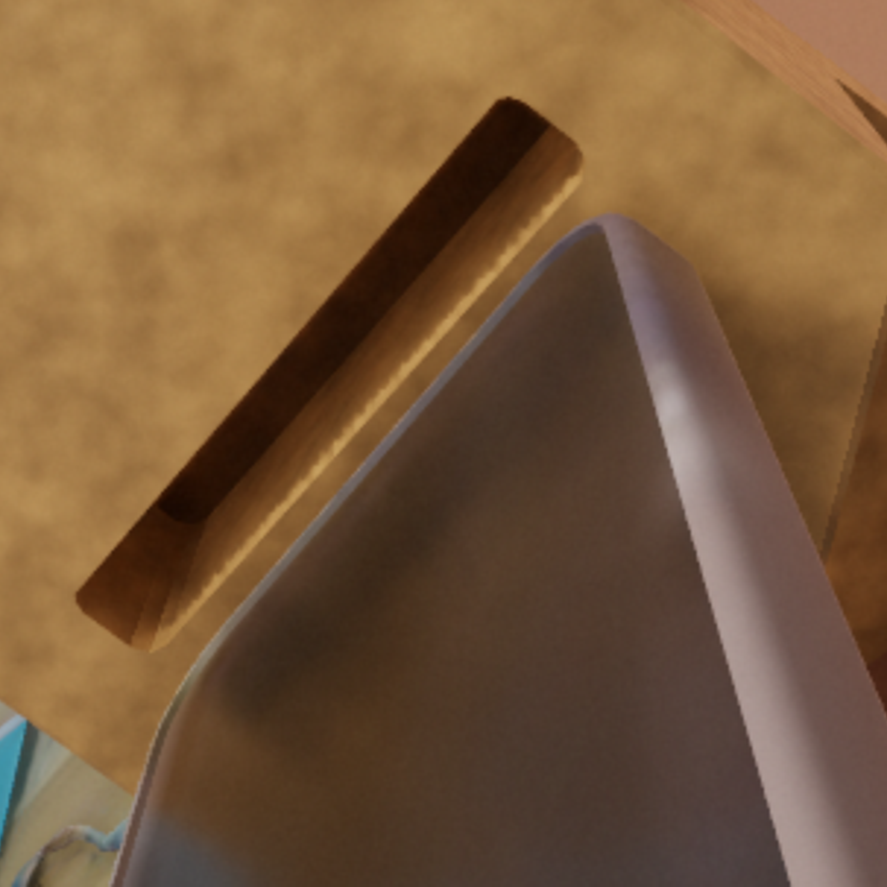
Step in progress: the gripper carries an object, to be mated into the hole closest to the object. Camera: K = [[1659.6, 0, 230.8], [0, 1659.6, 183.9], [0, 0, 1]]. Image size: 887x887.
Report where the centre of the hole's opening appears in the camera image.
(315, 396)
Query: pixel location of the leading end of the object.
(410, 478)
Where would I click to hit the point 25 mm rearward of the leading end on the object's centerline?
(403, 594)
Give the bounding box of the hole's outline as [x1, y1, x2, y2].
[68, 88, 599, 661]
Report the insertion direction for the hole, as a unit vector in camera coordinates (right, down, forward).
[0.15, -0.31, 0.94]
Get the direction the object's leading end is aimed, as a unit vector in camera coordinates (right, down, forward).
[0.13, -0.27, 0.95]
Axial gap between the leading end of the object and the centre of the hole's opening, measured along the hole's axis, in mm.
3.1 mm
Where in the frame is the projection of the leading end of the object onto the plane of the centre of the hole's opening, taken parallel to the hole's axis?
(412, 464)
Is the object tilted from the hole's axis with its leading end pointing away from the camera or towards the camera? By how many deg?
2 deg away
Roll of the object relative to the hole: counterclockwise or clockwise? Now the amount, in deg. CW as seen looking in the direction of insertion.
1 deg counterclockwise
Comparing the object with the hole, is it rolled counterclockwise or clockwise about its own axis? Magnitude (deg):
1 deg counterclockwise
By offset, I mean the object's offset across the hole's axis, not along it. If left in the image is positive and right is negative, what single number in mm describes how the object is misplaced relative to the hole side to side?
-11.8 mm
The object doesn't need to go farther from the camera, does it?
No, it doesn't.
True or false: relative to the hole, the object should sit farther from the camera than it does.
False
